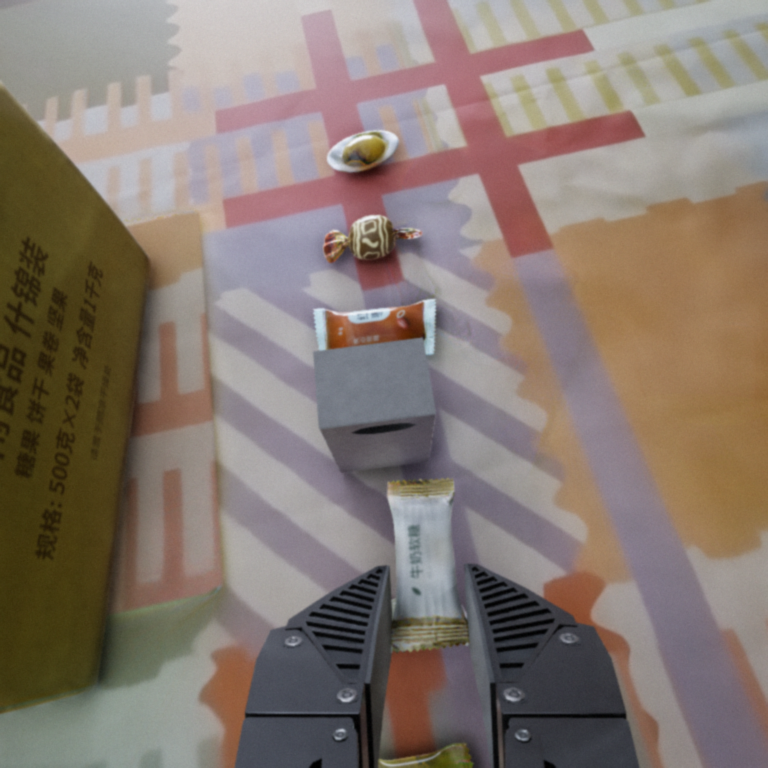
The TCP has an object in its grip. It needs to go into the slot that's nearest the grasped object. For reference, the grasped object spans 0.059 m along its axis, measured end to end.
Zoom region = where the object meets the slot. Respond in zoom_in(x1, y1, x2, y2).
zoom_in(180, 280, 550, 650)
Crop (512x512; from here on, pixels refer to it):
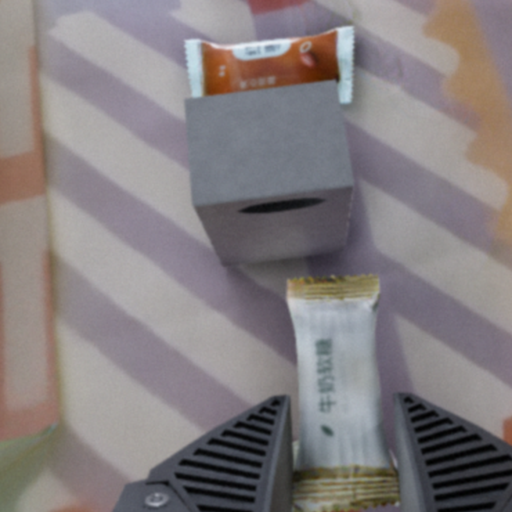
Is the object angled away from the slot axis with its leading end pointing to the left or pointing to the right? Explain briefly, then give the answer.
Leading end at (332, 275)
50 mm back along its center line: (345, 475)
If it were straight, that would be at (362, 473)
The difference has a component of 17.1 px to the left
At about 4.07 px/mm, that's 17.1 / 4.07 = 4.2 mm
Its back end leans asin(4.2 / 50) = 5° that way, so its leading end points to the right
So: right
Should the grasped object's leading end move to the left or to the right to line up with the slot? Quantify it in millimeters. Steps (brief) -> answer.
Leading end at (332, 275), slot at (283, 206)
Gap along the axis ≈ 19.3 mm
Pushed straight in, it lands at (322, 209)
Its miss has a component of 38.5 px to the right
Scale that way ≈ 3.53 px/mm
Offset = 38.5 / 3.53 = 10.9 mm
So: left, 10.9 mm
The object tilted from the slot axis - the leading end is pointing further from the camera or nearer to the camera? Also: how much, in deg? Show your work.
If it were straight, the object would be seen about 77° from end-on
It's seen about 73° from end-on
Its back end leans 77 - 73 = 4° nearer to the camera, so its leading end points further from the camera
So: further, 4 degrees
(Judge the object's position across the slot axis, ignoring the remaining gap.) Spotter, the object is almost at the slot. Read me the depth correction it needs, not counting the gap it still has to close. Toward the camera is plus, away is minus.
+7.8 mm
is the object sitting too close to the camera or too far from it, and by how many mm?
too far from the camera, 7.8 mm
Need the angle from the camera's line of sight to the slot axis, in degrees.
71 degrees
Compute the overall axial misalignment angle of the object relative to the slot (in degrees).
6 degrees
